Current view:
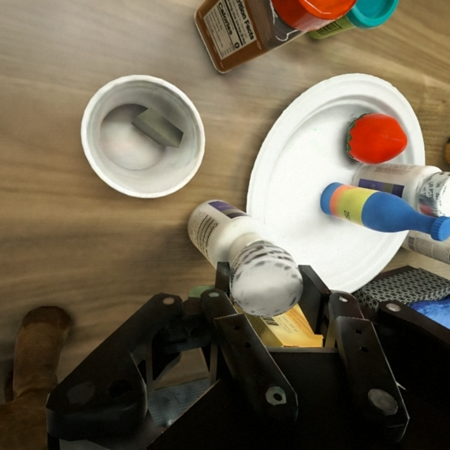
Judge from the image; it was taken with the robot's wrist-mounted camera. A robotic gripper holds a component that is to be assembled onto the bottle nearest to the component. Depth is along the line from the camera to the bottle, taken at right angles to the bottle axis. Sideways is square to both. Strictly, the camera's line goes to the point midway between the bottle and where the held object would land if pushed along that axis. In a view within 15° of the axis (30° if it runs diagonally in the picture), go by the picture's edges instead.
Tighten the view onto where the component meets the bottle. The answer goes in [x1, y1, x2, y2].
[180, 200, 320, 340]
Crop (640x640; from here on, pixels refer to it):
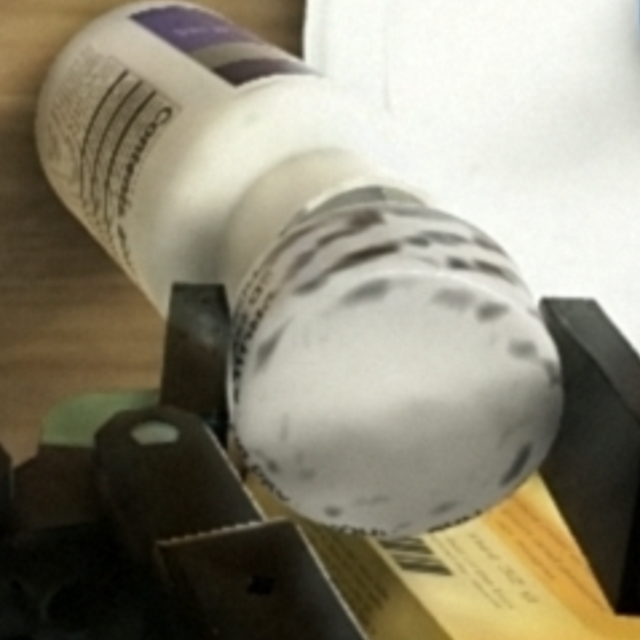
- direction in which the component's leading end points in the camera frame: [0.00, -0.40, 0.92]
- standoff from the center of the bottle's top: 11.3 mm
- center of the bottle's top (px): (360, 284)
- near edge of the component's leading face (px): (278, 232)
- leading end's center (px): (379, 329)
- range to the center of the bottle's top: 18.0 cm
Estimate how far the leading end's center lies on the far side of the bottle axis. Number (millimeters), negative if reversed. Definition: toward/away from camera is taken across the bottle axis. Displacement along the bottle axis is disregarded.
-2.1
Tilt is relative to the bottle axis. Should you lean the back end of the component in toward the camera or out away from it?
away
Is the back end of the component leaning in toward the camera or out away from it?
toward
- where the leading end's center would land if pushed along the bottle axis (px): (337, 293)
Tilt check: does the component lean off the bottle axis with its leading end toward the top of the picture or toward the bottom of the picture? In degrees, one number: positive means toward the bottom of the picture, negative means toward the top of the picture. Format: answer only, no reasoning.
-20
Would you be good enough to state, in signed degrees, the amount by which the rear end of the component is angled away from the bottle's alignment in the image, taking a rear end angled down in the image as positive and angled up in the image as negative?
+20°
